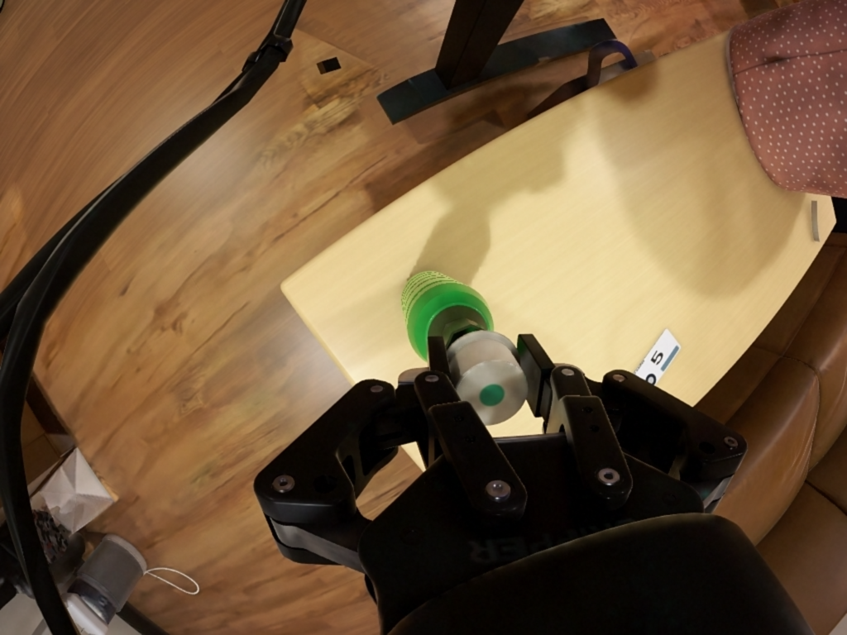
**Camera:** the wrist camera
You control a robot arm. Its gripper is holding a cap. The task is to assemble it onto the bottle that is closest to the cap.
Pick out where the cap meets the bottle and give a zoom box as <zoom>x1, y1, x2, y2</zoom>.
<zoom>390, 300, 530, 440</zoom>
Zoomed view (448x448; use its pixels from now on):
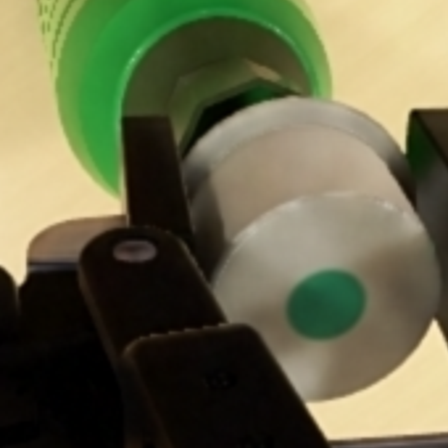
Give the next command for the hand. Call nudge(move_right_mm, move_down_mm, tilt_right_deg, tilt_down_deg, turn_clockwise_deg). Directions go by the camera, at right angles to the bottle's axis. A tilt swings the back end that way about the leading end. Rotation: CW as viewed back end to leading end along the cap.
nudge(4.0, 3.1, 2, -9, 0)
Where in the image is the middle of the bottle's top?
x=255, y=161
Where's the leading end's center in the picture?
x=289, y=216
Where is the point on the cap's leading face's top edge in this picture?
x=299, y=93
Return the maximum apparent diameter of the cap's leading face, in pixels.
258 px
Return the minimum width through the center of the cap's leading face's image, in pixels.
224 px
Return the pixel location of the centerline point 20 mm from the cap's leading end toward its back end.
x=321, y=290
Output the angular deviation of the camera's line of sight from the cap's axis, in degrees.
30.2°
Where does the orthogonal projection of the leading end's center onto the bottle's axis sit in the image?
x=316, y=236
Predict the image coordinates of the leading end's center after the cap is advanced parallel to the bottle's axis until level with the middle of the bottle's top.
x=233, y=144
